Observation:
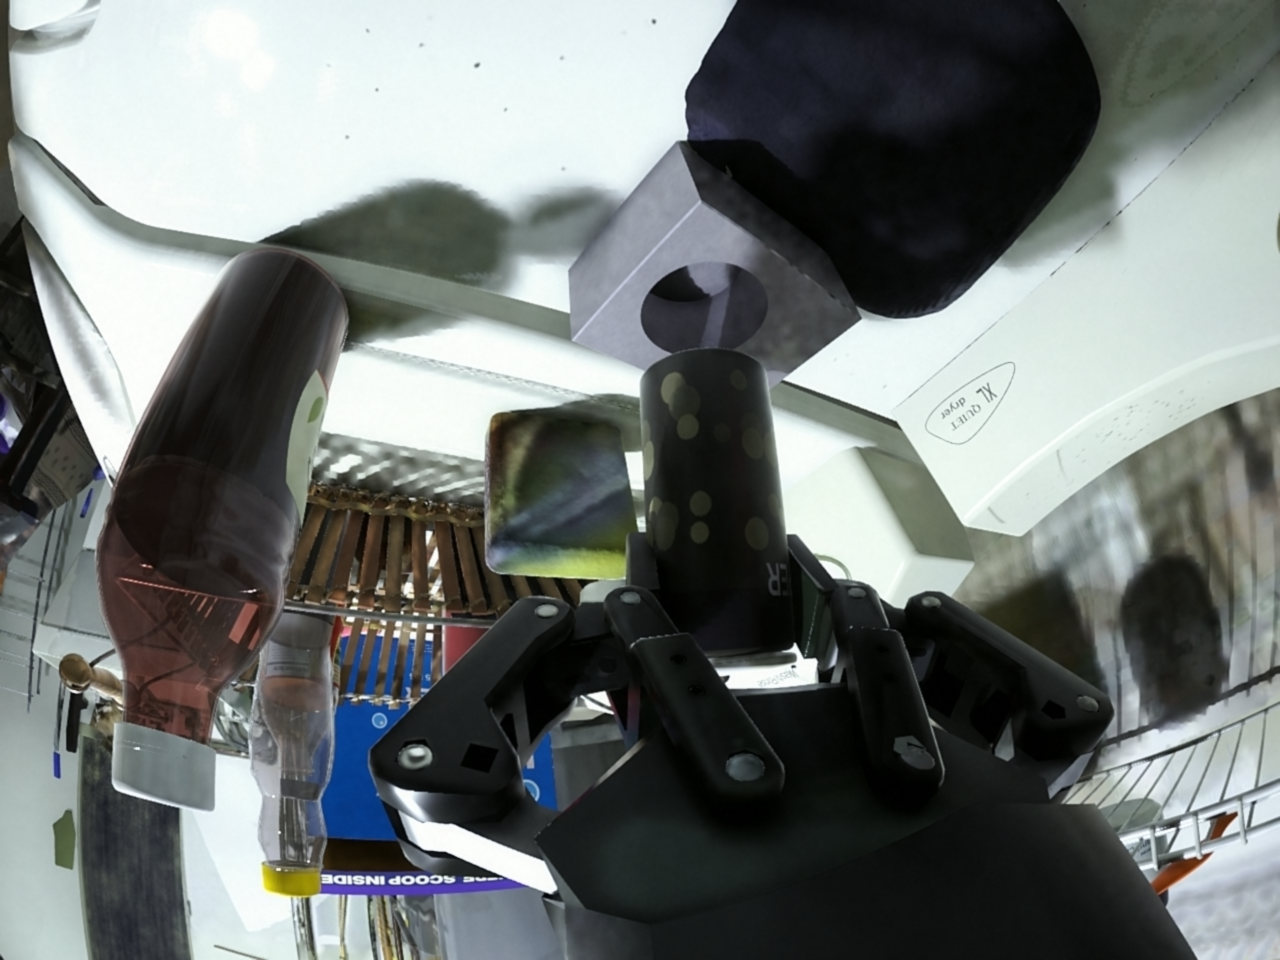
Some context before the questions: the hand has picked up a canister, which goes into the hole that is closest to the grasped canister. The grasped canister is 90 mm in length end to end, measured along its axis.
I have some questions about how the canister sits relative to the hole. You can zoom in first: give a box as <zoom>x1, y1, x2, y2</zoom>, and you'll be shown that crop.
<zoom>350, 90, 980, 720</zoom>
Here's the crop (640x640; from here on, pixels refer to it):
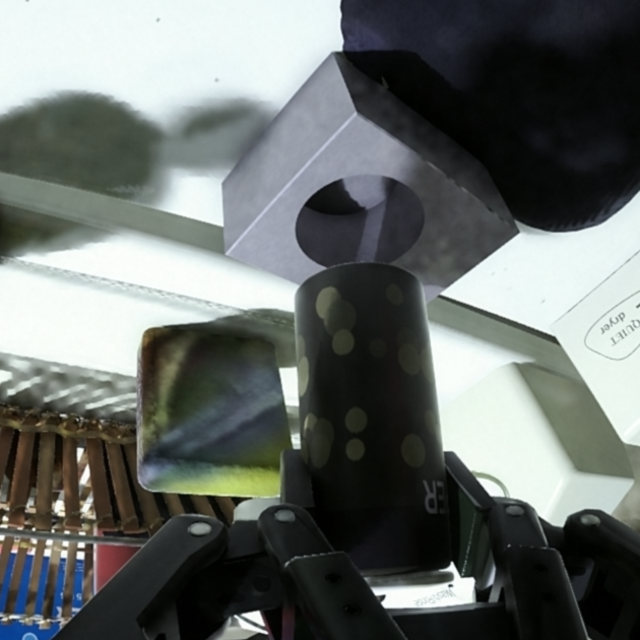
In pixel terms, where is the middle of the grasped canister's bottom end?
(357,290)
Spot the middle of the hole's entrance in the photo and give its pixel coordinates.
(360,226)
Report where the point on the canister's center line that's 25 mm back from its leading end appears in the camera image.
(366,365)
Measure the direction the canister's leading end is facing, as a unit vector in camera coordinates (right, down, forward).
[-0.06, -0.96, 0.28]
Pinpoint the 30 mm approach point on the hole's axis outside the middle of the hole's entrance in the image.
(378,291)
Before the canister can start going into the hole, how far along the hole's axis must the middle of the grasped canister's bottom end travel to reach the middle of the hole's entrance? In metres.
0.028 m
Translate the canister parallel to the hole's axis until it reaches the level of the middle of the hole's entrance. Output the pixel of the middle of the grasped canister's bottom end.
(342,230)
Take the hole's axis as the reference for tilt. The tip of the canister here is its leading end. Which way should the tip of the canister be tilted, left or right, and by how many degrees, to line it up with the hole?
Left, 6 degrees
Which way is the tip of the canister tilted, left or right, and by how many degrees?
Right, 6 degrees
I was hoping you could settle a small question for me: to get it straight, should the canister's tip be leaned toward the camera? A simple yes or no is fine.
No
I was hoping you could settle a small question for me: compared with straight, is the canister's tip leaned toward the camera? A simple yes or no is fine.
Yes
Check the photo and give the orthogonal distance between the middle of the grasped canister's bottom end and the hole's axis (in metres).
0.006
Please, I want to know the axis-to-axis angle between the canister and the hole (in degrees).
15
